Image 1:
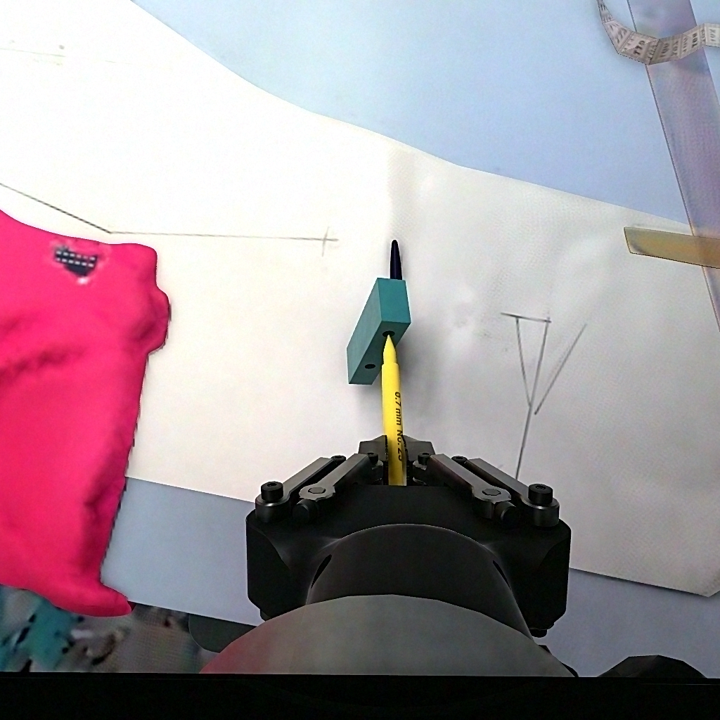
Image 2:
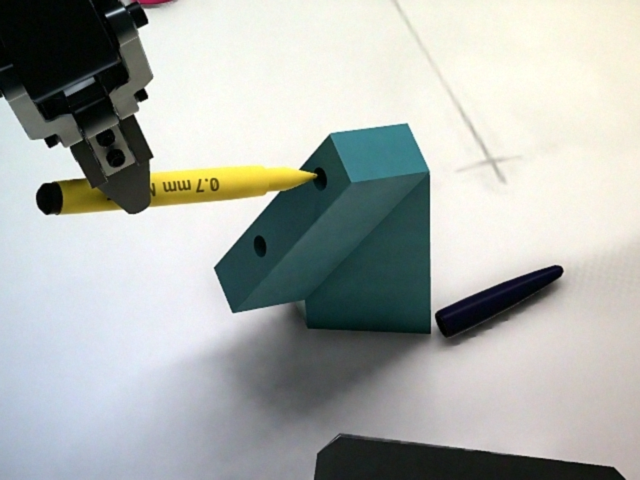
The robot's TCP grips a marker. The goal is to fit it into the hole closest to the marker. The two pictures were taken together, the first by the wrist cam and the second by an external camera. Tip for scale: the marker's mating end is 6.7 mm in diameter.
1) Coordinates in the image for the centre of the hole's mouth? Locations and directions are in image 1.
(388,334)
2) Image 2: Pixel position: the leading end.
(317,175)
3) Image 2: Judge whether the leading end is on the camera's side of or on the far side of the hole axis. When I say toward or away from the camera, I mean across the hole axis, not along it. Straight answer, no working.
Camera's side
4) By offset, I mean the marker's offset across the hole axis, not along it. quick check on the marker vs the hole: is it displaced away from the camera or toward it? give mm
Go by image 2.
toward the camera, 1.1 mm
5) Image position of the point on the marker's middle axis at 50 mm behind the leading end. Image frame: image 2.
(184,187)
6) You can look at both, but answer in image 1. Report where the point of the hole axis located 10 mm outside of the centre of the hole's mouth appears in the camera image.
(390,347)
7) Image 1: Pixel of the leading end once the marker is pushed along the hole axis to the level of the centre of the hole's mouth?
(388,332)
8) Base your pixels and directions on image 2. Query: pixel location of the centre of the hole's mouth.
(319,179)
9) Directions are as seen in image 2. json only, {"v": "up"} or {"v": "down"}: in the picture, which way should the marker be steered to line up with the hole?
{"v": "down"}
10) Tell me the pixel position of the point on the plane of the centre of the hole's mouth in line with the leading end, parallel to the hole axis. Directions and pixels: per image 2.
(321,175)
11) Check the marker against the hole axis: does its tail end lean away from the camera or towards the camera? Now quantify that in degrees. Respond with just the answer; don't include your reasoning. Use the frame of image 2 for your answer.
Away, 1°
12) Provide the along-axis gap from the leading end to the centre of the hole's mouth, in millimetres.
1.5 mm
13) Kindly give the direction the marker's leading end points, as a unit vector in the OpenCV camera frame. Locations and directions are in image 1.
[-0.01, -0.88, 0.47]
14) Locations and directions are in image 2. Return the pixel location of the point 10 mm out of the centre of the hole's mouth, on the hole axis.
(295,182)
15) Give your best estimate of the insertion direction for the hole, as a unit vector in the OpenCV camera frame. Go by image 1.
[-0.06, -0.89, 0.46]
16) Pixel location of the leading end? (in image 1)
(388,334)
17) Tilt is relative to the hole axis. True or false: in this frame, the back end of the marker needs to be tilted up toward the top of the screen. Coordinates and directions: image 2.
False
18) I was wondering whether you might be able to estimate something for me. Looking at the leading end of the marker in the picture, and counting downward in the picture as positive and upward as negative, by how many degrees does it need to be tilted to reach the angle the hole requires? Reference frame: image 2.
-3°
